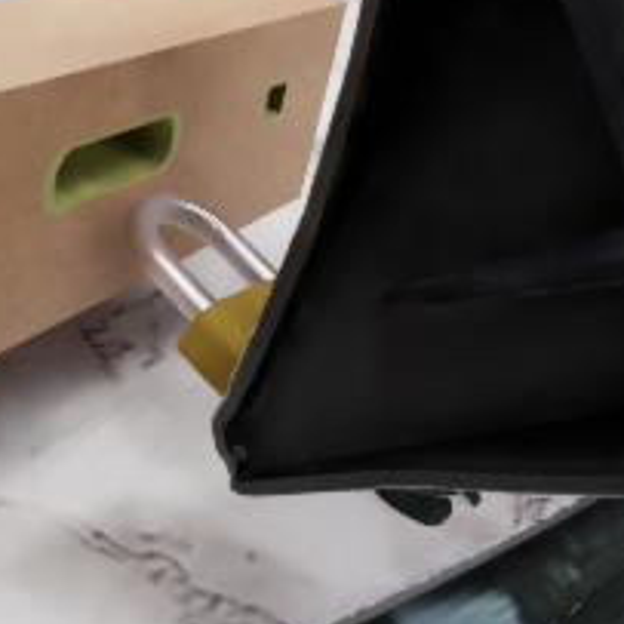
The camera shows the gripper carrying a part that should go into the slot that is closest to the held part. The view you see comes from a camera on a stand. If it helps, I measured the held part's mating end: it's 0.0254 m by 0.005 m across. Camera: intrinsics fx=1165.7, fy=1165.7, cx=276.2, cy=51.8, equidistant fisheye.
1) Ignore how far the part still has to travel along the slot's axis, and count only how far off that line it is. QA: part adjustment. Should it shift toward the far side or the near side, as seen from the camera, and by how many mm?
Near side, 12 mm

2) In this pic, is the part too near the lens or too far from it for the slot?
Too far

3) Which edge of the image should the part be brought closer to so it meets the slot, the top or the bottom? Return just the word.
top

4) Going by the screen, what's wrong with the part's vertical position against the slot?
It's low

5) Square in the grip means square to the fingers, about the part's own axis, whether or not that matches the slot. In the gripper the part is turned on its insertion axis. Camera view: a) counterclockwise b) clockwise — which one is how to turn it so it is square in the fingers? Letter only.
a

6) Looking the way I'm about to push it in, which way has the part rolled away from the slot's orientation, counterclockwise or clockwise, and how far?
Clockwise, 7°.

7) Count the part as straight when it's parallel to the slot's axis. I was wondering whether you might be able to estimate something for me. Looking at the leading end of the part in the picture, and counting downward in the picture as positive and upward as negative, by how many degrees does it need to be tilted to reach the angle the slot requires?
+19°

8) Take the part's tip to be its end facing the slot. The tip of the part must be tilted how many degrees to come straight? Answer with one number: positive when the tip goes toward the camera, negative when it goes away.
-8°

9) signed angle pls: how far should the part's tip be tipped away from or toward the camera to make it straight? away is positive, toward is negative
+8°
